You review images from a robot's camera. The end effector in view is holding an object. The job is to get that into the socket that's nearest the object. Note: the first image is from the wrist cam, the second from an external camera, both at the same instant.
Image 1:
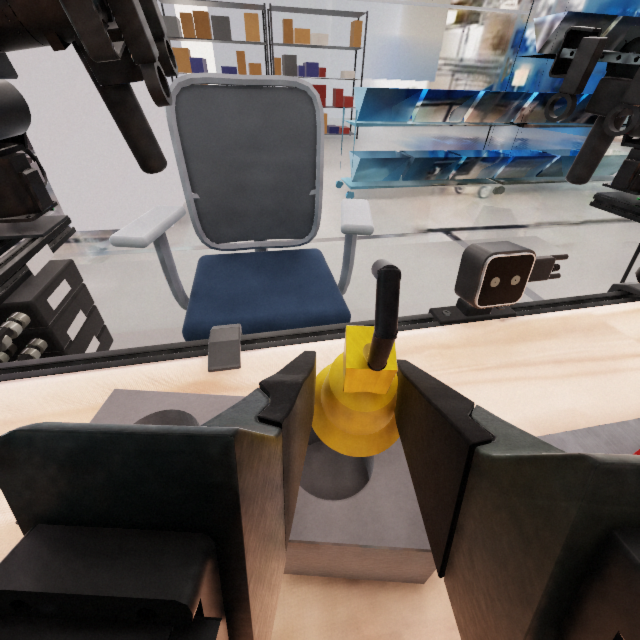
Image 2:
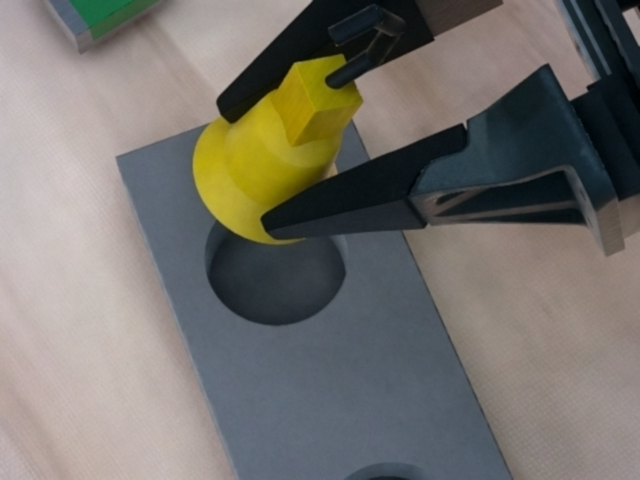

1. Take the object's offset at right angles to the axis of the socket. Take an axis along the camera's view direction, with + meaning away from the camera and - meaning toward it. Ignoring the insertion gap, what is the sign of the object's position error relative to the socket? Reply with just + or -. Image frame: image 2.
+

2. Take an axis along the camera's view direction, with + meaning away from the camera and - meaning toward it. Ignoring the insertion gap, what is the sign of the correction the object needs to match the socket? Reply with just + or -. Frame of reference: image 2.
-

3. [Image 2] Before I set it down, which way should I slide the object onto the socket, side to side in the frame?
Right

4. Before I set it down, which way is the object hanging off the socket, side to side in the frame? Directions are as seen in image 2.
Left

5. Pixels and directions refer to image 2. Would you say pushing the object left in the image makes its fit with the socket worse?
Yes

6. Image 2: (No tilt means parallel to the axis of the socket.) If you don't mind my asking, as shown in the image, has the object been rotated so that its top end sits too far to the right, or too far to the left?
Its top end sits 19° too far to the right.

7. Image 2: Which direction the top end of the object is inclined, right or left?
It is inclined to the right.

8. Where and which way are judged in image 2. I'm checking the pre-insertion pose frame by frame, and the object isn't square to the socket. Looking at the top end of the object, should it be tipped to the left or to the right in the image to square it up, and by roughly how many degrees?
To the left, about 19°

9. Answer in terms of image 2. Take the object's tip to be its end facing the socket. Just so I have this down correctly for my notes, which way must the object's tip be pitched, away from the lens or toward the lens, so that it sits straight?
Away

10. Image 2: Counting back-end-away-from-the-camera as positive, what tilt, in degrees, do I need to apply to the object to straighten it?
-5 degrees

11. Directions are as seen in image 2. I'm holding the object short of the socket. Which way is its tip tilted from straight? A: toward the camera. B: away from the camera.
A
